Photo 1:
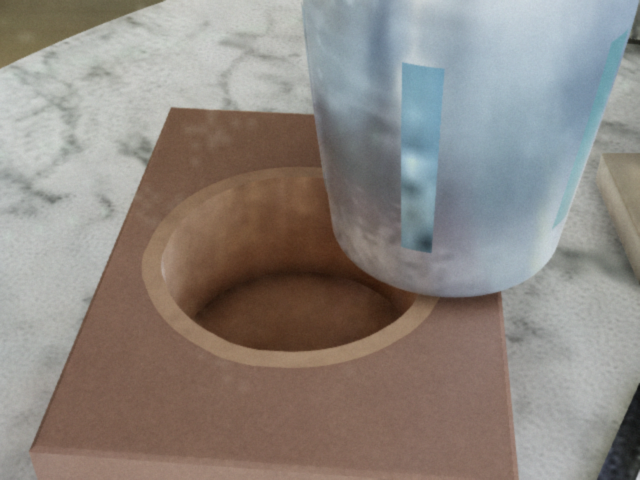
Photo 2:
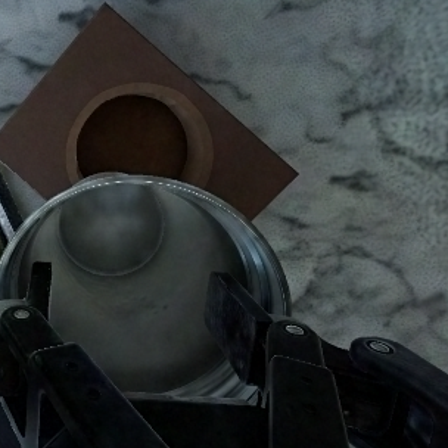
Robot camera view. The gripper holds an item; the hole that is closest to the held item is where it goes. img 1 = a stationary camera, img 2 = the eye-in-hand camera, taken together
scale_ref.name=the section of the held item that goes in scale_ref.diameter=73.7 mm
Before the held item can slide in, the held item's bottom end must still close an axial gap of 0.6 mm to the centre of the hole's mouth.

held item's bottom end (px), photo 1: (441, 227)
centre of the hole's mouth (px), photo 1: (295, 254)
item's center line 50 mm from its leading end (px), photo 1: (457, 73)
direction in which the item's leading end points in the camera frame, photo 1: [0.00, 0.78, 0.63]
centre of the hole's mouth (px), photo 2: (138, 156)
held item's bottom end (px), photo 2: (110, 223)
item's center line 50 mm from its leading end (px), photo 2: (118, 250)
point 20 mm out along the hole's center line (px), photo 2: (142, 160)
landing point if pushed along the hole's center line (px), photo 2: (110, 223)
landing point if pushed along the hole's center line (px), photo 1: (440, 229)
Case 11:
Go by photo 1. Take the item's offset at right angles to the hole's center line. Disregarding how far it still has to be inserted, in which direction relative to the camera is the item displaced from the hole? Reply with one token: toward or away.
away
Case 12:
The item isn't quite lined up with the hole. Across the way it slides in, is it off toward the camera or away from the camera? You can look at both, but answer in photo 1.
away
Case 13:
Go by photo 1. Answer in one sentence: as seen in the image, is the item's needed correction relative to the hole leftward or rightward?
Its needed correction is leftward.
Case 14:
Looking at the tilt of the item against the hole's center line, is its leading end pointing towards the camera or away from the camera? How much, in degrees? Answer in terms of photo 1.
towards, 1 degree
